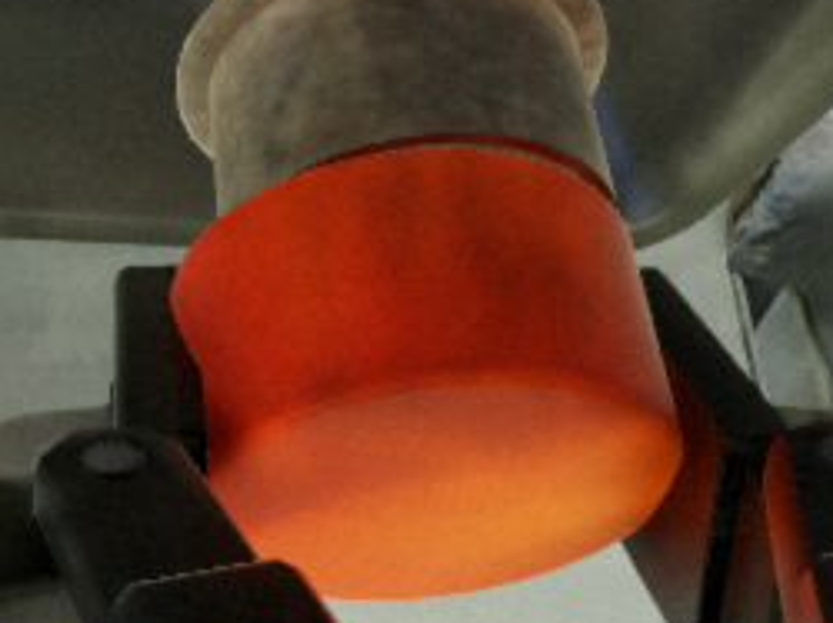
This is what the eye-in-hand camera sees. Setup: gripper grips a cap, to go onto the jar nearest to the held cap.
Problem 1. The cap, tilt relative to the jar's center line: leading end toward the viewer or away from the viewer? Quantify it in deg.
0°
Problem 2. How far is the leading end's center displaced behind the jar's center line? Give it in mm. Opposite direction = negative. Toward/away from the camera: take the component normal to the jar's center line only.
-2.4
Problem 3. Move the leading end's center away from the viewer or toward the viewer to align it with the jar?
away
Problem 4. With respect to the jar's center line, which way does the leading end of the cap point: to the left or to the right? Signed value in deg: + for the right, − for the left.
1
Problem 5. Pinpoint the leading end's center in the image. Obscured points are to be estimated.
[399, 287]
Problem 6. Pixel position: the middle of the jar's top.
[421, 255]
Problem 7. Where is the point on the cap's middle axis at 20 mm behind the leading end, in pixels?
[429, 478]
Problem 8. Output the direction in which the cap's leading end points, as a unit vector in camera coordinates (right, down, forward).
[-0.07, -0.80, 0.59]
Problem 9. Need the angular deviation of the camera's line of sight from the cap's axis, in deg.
58°
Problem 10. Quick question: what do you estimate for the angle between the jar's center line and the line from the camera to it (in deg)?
57°
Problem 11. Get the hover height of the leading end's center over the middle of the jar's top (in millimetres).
4.6 mm
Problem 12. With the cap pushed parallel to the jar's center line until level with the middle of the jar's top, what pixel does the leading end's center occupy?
[392, 246]
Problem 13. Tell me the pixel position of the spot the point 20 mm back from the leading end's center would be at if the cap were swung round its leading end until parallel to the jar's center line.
[431, 478]
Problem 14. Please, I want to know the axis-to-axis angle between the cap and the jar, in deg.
1°
